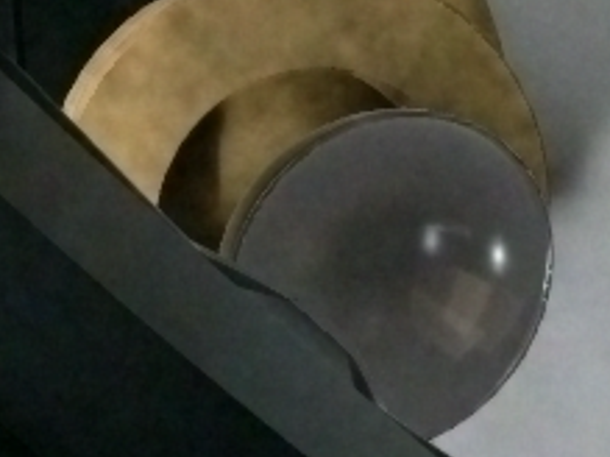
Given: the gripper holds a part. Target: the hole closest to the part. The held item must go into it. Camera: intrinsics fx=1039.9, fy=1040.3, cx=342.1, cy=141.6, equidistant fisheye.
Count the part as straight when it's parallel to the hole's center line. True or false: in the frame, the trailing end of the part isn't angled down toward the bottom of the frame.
False

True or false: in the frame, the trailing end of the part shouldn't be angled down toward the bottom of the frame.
True

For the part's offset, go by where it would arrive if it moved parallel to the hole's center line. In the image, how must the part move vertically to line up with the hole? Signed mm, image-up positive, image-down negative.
+2.0 mm

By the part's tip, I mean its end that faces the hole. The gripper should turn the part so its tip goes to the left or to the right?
So the tip goes to the right.
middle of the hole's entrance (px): (317, 227)
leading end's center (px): (331, 239)
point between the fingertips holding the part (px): (287, 350)
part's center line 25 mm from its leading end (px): (396, 288)
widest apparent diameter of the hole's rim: 320 px
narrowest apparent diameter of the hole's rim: 302 px
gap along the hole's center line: 0.6 mm
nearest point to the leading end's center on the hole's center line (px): (318, 227)
